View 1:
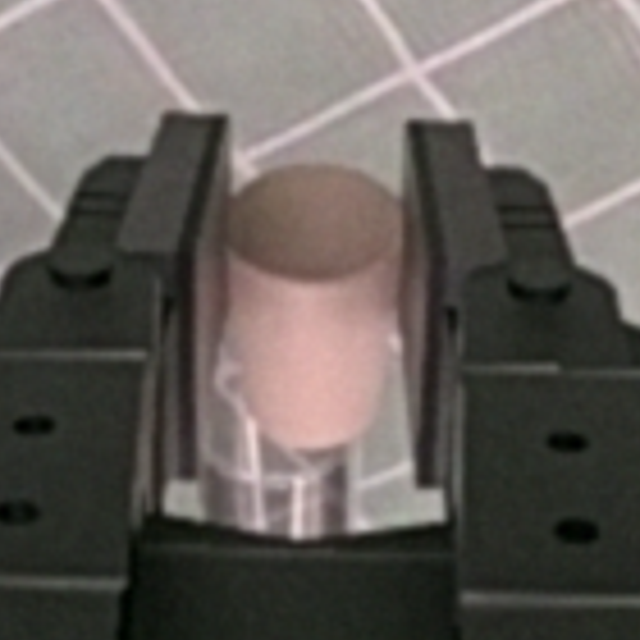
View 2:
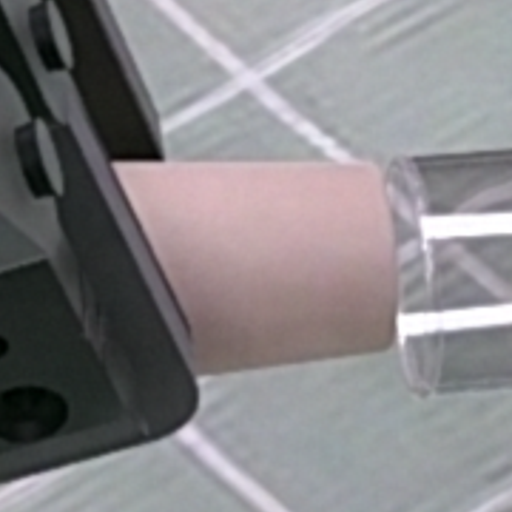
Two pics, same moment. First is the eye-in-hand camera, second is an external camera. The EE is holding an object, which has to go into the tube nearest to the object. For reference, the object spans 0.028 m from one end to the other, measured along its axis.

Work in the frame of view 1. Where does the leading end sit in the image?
(311, 399)
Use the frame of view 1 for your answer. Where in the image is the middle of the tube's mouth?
(274, 414)
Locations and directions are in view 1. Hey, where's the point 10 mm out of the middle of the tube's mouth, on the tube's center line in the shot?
(272, 354)
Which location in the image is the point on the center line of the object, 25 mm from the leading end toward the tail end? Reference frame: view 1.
(314, 239)
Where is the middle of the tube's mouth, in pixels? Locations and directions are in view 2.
(403, 277)
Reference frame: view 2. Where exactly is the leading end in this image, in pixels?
(384, 256)
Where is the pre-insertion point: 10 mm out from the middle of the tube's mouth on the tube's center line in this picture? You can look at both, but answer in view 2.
(280, 287)
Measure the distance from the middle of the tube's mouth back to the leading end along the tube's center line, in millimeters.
0.7 mm
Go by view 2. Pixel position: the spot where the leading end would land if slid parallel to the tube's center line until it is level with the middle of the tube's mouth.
(393, 255)
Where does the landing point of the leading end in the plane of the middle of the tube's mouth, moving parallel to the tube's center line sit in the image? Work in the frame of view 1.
(311, 404)
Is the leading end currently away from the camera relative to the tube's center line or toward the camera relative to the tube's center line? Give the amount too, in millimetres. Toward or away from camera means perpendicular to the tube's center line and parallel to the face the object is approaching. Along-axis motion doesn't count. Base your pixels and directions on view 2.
Away, 4.1 mm
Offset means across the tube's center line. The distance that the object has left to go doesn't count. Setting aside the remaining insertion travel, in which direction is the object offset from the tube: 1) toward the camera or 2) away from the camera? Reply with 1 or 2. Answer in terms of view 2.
2
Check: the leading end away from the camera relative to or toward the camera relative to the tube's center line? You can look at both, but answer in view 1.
Away
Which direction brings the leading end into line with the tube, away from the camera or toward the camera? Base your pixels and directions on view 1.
Toward
